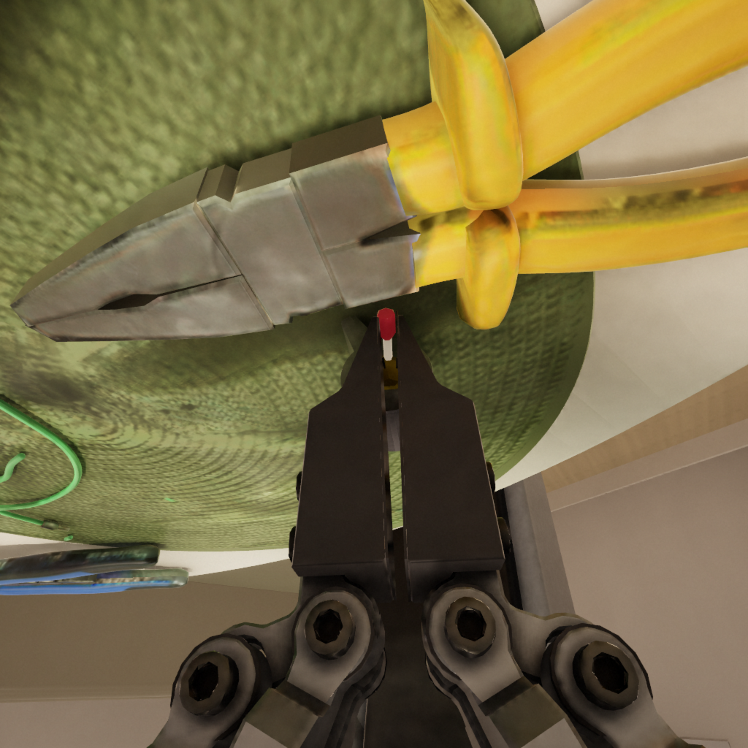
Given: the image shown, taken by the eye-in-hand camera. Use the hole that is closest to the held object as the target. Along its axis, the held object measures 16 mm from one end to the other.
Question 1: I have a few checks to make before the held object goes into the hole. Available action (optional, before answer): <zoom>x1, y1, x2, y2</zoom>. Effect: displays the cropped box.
<zoom>320, 280, 430, 390</zoom>
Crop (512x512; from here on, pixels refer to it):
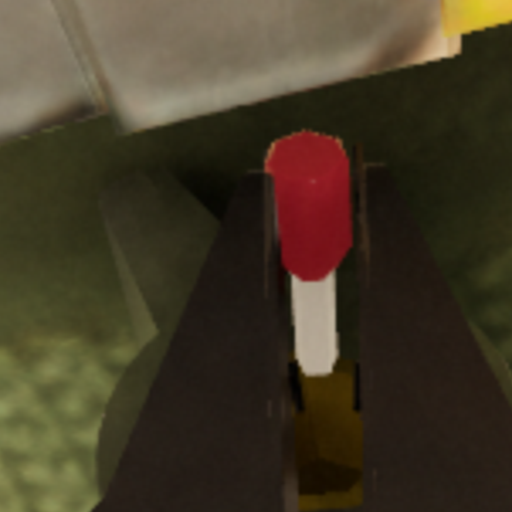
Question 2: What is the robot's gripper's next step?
Tilt the held object's rear end 4° left and 3° to the near side, pivoting on its leading end. Move the held object 3.3 mm to the near side. Then slide it straight in.
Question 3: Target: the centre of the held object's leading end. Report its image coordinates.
x=316, y=365
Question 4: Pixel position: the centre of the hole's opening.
x=306, y=430
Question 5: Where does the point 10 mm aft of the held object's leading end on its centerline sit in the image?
x=309, y=235
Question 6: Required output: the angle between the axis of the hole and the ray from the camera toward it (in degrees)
38
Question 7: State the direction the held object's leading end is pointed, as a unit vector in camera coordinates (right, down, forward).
[0.06, 0.65, 0.75]
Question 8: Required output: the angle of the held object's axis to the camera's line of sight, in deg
43
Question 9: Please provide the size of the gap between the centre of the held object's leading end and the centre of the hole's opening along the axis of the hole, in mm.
1.4
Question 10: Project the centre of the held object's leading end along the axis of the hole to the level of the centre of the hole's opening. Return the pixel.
x=318, y=381
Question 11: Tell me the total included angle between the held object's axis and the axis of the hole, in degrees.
5
